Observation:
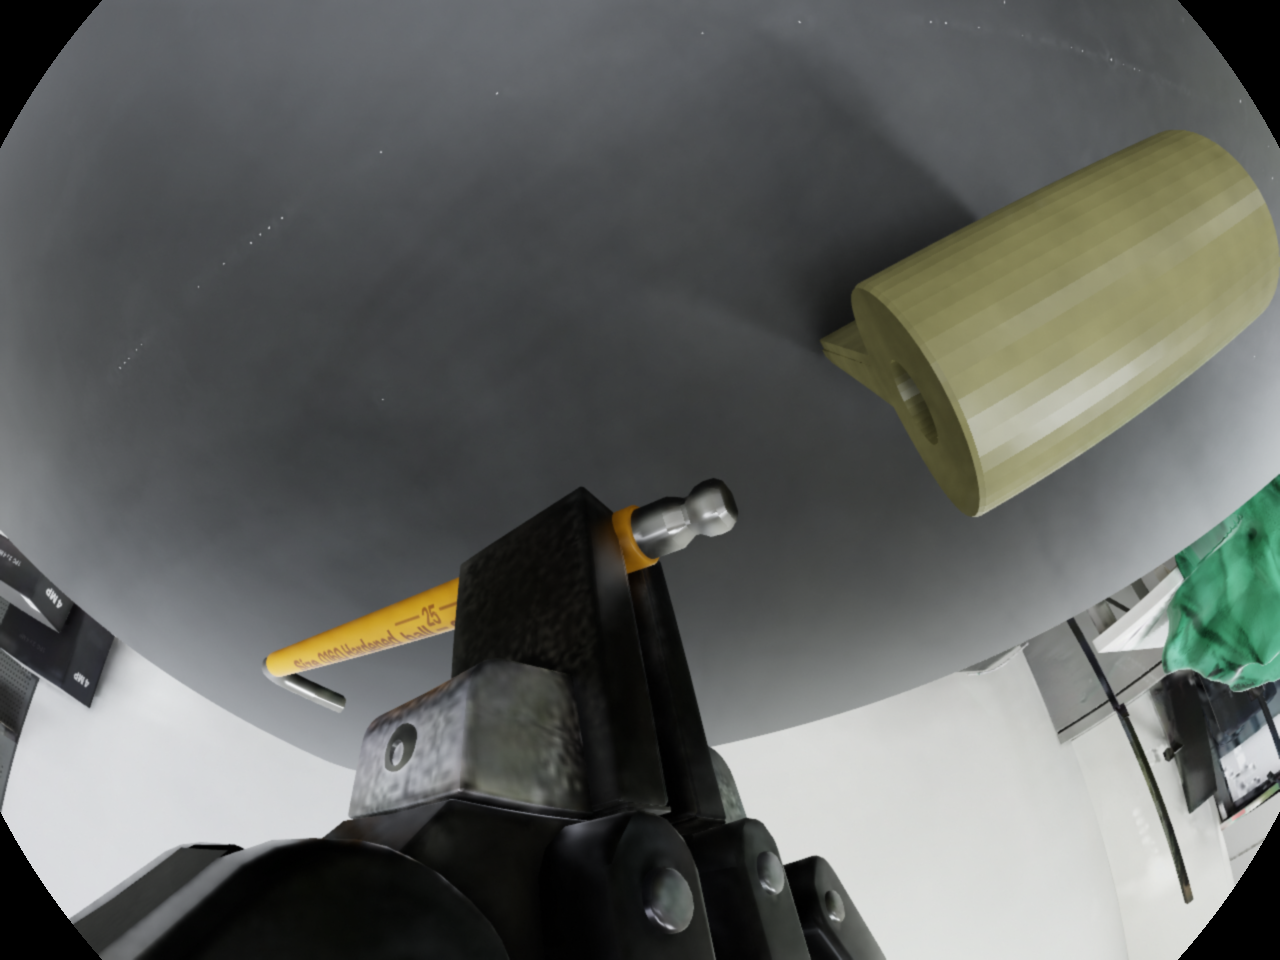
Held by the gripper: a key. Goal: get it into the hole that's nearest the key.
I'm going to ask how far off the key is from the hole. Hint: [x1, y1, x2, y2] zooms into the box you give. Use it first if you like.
[530, 210, 1060, 740]
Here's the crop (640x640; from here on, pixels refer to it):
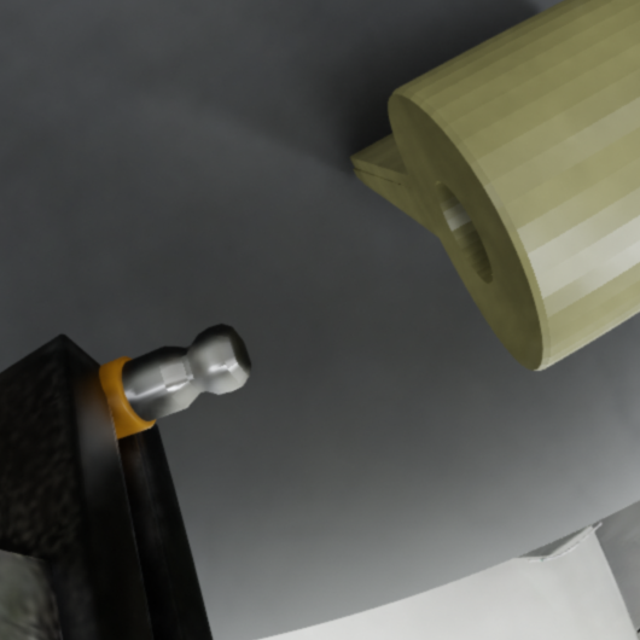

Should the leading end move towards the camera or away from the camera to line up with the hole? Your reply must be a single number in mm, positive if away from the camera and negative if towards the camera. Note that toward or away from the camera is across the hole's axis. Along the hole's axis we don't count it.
3.3

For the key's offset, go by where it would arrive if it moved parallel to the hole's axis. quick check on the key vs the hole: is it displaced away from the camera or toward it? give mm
toward the camera, 3.3 mm

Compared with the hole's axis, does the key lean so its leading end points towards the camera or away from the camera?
towards

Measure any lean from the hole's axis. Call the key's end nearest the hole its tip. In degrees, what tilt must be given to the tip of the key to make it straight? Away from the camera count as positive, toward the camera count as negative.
+3.7°

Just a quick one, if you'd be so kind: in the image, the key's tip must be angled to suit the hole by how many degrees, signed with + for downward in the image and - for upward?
-4.8°

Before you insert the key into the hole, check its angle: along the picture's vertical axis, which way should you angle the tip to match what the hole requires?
Up
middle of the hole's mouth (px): [463, 232]
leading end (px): [241, 350]
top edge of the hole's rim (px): [436, 182]
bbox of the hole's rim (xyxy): [435, 181, 492, 283]
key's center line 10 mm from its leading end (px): [150, 387]
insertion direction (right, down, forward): [0.82, -0.45, -0.34]
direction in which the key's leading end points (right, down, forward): [0.83, -0.37, -0.41]
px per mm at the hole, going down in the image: 10.7
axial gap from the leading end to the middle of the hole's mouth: 23.9 mm
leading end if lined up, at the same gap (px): [248, 347]
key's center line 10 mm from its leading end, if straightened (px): [151, 396]
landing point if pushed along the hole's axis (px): [470, 228]
